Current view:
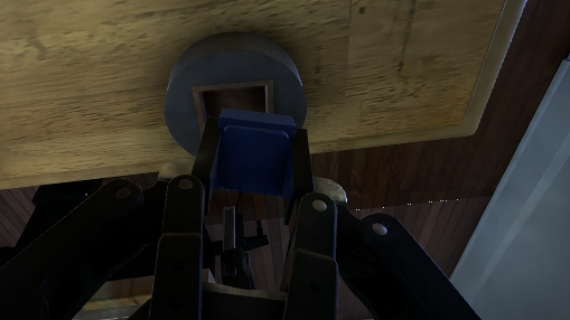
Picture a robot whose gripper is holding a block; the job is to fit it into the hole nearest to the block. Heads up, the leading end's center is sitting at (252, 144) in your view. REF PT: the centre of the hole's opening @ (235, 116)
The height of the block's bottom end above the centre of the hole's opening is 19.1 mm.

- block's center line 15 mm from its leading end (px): (252, 154)
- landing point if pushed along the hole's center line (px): (250, 120)

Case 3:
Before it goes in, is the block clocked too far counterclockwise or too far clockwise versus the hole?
clockwise

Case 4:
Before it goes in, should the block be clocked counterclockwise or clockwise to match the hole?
counterclockwise

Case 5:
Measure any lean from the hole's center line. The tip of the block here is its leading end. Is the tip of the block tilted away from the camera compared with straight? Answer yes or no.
yes

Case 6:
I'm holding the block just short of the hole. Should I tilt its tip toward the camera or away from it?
Toward the camera.

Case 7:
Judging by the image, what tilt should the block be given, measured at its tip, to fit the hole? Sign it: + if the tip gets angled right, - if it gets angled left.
-3°

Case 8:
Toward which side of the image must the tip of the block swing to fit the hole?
Left

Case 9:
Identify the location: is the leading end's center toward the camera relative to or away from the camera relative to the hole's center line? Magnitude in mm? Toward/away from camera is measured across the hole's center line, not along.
away, 3.2 mm

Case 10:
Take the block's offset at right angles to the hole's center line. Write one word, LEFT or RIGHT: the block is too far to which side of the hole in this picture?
RIGHT

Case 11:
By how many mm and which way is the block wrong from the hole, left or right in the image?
7.5 mm right
